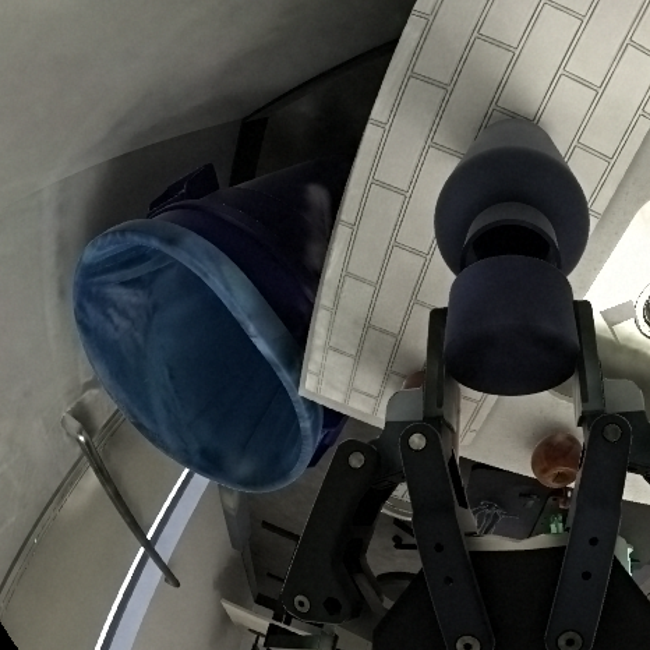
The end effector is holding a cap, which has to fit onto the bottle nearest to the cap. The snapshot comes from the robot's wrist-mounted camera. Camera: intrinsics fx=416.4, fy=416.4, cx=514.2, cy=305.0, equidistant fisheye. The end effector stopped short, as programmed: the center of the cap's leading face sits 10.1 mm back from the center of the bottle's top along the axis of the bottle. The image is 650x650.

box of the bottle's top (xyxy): [459, 219, 561, 310]
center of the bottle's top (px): (510, 267)

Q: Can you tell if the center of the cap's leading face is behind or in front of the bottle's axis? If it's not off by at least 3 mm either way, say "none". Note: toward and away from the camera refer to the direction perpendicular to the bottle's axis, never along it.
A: behind

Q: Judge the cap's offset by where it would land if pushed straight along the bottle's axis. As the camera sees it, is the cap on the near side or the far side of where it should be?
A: the far side
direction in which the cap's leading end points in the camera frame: [-0.02, -0.77, 0.64]

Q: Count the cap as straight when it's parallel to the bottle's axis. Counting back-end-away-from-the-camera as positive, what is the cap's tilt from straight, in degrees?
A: 20.3 degrees

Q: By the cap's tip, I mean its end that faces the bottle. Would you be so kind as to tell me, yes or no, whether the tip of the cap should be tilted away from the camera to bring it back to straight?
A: Yes
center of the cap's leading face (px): (511, 298)

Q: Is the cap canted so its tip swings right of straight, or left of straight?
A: Left

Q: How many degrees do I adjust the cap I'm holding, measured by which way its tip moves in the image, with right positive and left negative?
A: 1.7°
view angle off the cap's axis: 49.4 deg
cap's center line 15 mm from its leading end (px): (511, 333)
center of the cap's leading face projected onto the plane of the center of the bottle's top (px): (511, 284)
